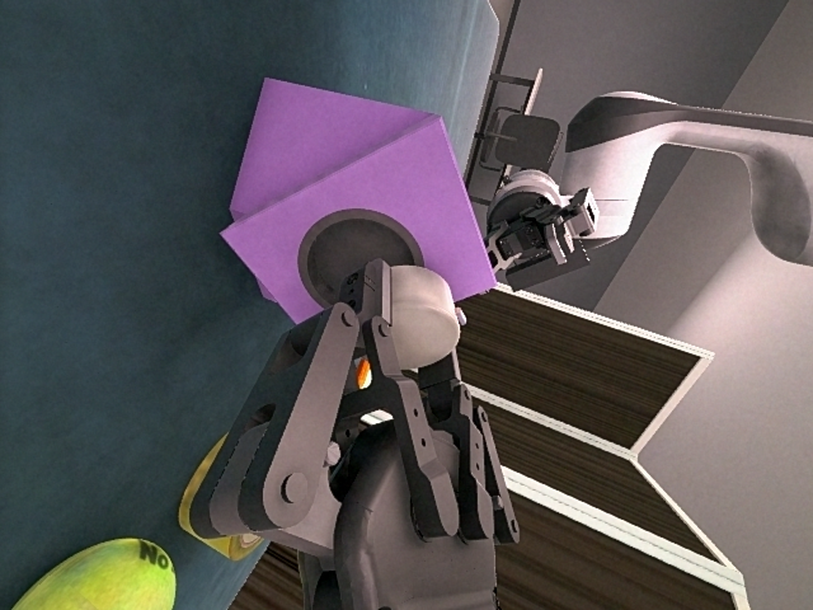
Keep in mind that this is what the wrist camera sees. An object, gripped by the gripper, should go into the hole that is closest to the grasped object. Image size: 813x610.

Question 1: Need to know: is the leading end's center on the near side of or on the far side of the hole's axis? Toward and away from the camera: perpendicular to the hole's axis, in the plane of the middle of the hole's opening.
Far side
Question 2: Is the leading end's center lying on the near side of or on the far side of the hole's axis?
Far side
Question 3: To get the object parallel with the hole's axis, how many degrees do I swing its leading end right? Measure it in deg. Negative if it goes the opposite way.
5
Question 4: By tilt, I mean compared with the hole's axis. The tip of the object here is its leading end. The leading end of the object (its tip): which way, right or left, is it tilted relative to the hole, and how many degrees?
Left, 5°
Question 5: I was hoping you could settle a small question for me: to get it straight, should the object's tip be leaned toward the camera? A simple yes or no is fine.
No
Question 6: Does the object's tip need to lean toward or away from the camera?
It needs to lean away from the camera.
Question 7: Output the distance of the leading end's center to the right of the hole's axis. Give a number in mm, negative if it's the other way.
23.9
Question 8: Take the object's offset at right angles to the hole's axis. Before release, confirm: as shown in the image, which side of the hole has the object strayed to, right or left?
Right
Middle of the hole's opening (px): (361, 271)
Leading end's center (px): (402, 303)
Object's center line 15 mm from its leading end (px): (404, 323)
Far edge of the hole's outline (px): (359, 315)
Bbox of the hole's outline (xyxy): [307, 218, 415, 315]
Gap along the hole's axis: 8.0 mm
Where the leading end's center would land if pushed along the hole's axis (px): (402, 295)
